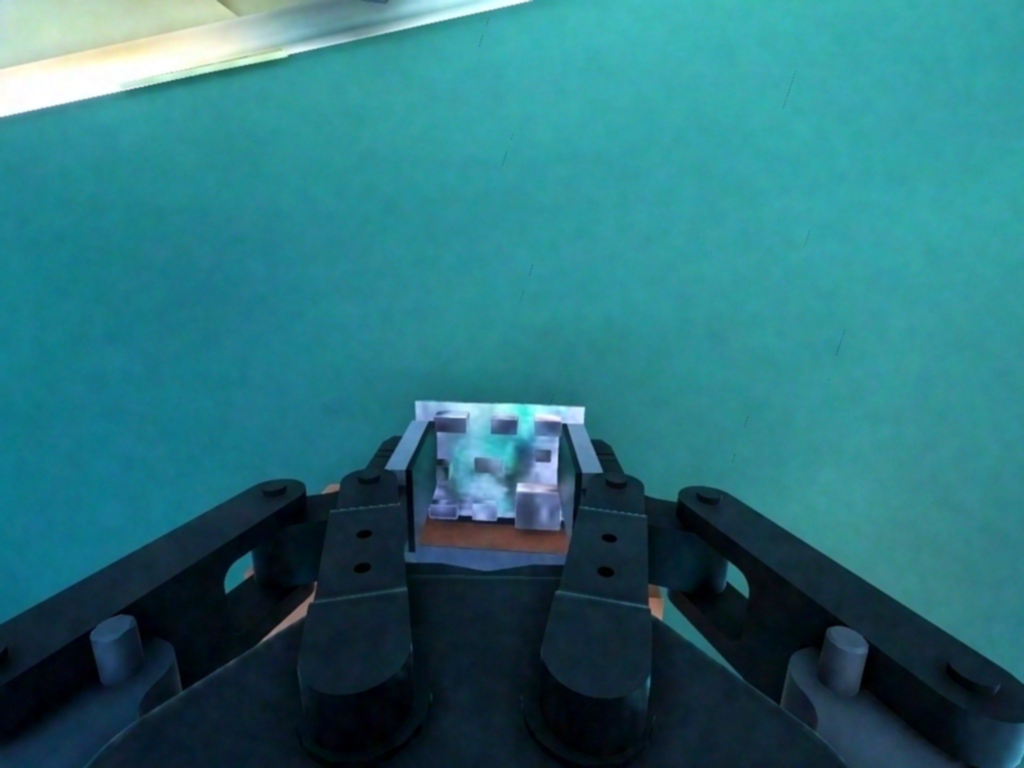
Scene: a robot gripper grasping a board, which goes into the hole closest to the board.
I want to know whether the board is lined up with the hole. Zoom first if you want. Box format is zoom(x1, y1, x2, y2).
zoom(300, 320, 710, 730)
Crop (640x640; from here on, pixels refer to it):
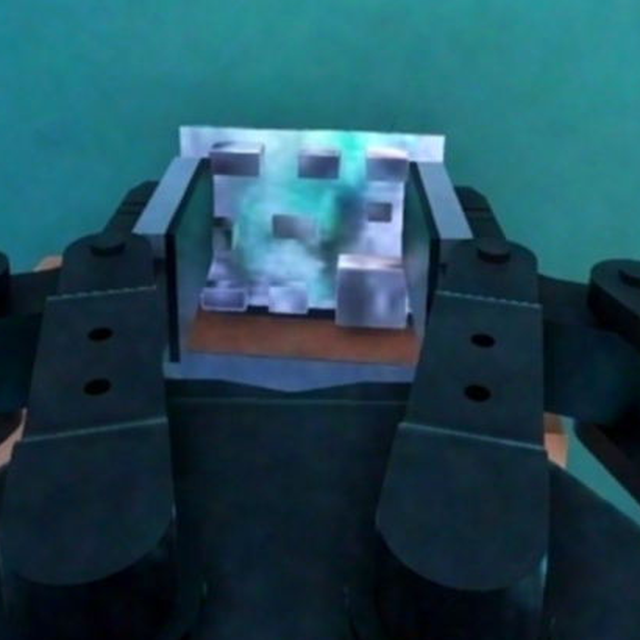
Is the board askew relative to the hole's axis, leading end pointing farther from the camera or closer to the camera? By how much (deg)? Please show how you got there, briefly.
If it were straight, the board would be seen about 61° from end-on
It's seen about 61° from end-on
Its tail end leans 61 - 61 = 0°
Final answer: 0°
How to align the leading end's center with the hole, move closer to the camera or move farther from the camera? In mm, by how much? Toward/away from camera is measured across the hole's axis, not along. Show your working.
Leading end at (307, 315), hole at (324, 305)
Gap along the axis ≈ 1.8 mm
Pushed straight in, it lands at (307, 323)
Its miss has a component of 18.8 px closer to the camera
Scale that way ≈ 2.36 px/mm
Offset = 18.8 / 2.36 = 8.0 mm
Final answer: 8.0 mm farther
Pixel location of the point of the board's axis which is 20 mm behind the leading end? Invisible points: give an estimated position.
(308, 224)
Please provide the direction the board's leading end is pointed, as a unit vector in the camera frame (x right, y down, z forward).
[-0.02, 0.97, 0.24]
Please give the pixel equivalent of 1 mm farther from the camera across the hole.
2.3
